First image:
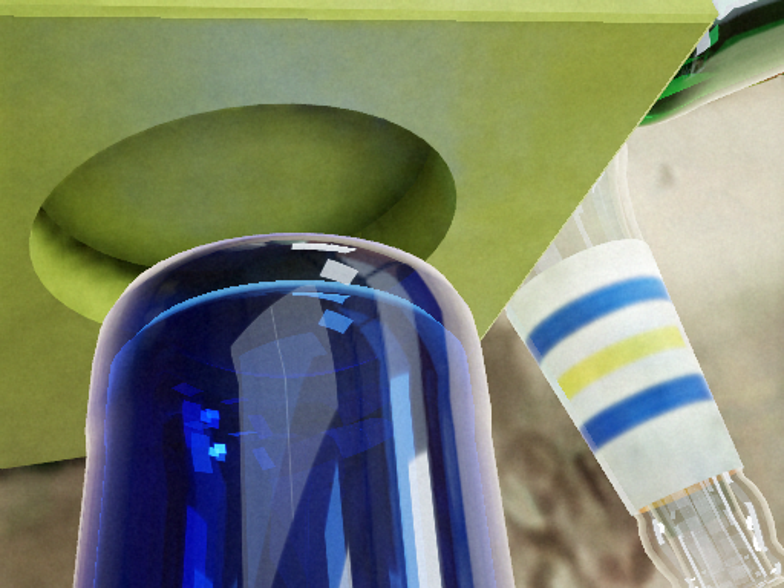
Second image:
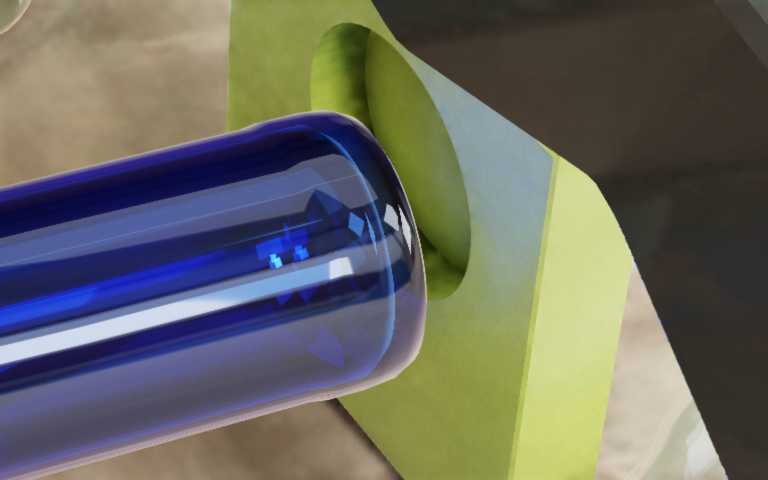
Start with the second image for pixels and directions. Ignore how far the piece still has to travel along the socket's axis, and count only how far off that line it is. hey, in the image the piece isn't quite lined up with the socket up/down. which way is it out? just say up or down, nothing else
down
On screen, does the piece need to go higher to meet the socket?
Yes
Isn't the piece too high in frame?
No
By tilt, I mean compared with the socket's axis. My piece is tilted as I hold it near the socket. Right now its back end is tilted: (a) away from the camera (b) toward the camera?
a
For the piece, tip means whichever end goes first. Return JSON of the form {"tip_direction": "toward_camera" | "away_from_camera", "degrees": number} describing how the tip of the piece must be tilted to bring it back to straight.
{"tip_direction": "away_from_camera", "degrees": 5}
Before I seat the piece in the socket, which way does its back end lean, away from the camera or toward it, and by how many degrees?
Away from the camera, by 5 degrees.
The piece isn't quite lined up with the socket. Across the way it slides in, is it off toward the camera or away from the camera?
away
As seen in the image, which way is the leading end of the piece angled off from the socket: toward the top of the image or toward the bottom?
bottom
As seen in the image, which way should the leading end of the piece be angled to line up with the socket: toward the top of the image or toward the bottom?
top
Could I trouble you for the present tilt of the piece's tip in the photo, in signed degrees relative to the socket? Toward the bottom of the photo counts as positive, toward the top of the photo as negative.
+7°
